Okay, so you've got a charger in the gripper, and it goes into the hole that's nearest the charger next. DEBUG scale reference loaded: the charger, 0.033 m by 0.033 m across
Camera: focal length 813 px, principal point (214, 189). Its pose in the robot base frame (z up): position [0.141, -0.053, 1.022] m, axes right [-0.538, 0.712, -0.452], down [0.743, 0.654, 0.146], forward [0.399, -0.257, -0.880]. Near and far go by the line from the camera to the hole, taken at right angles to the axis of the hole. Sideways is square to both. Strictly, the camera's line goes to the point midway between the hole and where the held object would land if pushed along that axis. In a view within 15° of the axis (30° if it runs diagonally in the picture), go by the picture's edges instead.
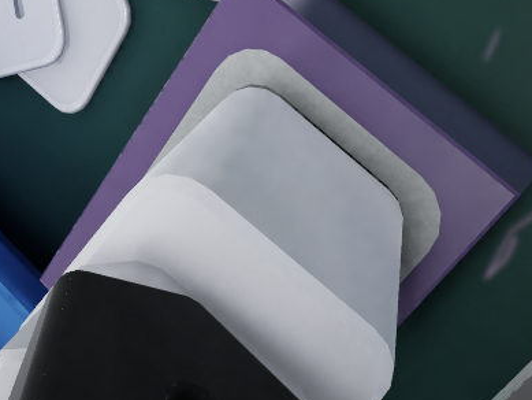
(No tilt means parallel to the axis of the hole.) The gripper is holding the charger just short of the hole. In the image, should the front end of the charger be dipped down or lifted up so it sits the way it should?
down
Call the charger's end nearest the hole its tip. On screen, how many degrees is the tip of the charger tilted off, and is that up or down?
14.4°, up
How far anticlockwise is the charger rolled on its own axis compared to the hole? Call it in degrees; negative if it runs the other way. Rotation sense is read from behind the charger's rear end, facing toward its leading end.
-4.5
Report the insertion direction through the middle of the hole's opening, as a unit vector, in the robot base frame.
[0.00, 0.00, -1.00]
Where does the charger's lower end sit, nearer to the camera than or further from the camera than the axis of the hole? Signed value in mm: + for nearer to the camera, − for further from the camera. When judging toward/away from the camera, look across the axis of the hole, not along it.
2
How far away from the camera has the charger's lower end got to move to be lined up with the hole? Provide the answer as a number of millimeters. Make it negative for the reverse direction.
2
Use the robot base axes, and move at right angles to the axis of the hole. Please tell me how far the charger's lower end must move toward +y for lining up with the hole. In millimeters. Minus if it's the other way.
0
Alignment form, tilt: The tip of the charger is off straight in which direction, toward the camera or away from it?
The tip is off straight by 7.3° away from the camera.
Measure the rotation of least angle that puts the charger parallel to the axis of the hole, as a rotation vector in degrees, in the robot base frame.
[16, 0, 0]
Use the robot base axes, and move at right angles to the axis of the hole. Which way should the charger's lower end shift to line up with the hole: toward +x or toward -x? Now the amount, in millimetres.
+x, 2 mm
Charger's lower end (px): (264, 219)
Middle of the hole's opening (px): (266, 221)
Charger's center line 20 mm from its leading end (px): (237, 272)
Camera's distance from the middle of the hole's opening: 13.1 cm
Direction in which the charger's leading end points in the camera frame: [0.23, -0.32, 0.92]
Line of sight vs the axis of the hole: 25.8°
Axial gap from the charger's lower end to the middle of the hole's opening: 5 mm
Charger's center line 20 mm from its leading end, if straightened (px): (204, 246)
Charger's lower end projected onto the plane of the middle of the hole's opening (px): (277, 213)
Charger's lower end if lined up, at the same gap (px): (253, 227)
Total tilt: 16.1°
